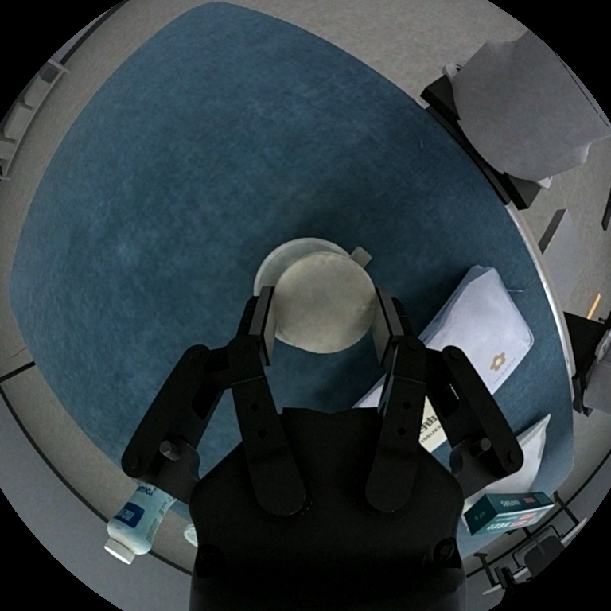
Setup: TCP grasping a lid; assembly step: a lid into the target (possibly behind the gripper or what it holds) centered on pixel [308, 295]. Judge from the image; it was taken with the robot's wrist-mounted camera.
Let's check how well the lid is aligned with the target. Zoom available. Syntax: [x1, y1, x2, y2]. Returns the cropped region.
[190, 170, 430, 410]
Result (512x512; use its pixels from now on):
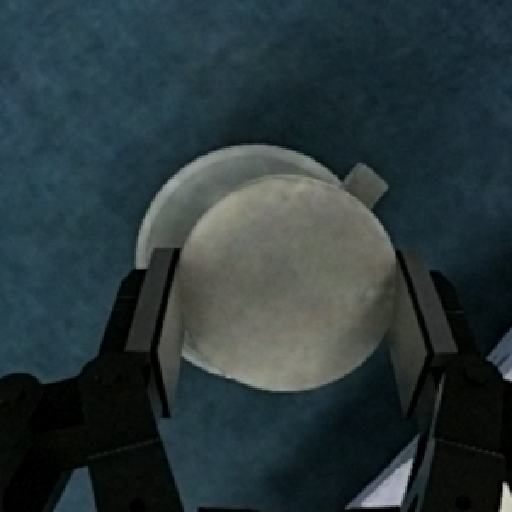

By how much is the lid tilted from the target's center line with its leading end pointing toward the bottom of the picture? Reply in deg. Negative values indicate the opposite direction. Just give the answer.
-6.5

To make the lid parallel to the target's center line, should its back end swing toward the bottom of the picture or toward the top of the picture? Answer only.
Up
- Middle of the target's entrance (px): (253, 266)
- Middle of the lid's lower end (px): (285, 271)
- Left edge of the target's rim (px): (143, 266)
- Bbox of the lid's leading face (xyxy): [188, 174, 380, 359]
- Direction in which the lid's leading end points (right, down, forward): [0.03, -0.29, 0.96]
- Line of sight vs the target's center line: 8.2 degrees

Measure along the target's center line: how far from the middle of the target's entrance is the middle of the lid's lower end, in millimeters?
Hard to tell when looking along the axis: probably 4 to 21 mm. A look from the side would help.
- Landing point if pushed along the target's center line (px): (283, 263)
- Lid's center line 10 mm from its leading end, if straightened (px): (286, 276)
